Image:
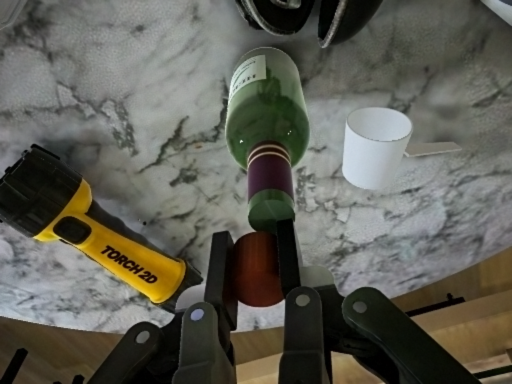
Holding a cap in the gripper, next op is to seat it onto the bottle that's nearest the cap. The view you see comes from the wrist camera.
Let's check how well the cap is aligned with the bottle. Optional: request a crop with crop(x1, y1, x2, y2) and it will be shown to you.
crop(190, 180, 330, 320)
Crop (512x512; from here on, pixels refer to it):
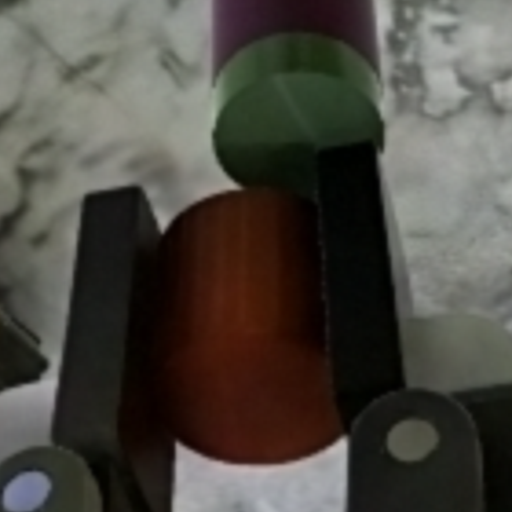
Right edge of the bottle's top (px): [386, 138]
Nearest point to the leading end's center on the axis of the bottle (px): [300, 174]
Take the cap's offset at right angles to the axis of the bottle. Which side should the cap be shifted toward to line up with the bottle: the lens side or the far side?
the lens side
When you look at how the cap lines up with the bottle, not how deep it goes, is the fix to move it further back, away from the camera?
No
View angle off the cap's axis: 46 degrees
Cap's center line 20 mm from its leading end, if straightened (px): [256, 389]
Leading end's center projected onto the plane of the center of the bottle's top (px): [255, 223]
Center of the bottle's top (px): [299, 140]
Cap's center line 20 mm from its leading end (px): [257, 390]
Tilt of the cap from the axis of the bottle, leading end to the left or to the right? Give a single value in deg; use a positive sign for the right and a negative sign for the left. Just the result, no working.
0
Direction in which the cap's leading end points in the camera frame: [0.00, -0.61, 0.80]
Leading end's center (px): [255, 258]
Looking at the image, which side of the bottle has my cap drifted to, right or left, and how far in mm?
Left, 5.6 mm
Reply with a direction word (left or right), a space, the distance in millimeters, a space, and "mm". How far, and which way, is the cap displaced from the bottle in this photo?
left 5.6 mm
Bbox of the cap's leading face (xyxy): [157, 185, 354, 325]
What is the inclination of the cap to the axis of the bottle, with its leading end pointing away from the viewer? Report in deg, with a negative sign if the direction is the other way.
-1
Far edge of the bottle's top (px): [299, 204]
